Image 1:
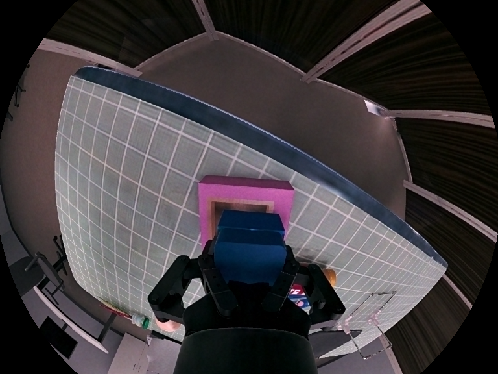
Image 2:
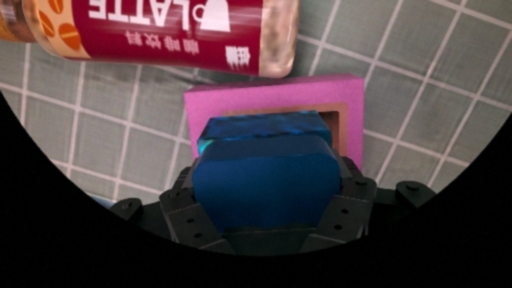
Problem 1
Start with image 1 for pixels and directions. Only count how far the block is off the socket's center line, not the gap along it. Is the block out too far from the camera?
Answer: Yes
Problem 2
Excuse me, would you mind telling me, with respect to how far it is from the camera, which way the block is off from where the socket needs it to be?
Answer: Too far from the camera
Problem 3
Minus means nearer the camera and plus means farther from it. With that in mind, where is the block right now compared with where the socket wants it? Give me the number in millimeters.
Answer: +5.2 mm
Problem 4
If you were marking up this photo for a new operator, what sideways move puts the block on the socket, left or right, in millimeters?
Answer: Left, 13.0 mm
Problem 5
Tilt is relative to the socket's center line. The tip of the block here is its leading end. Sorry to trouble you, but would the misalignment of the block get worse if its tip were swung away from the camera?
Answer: Yes
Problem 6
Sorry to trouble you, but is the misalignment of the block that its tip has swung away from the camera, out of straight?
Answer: Yes
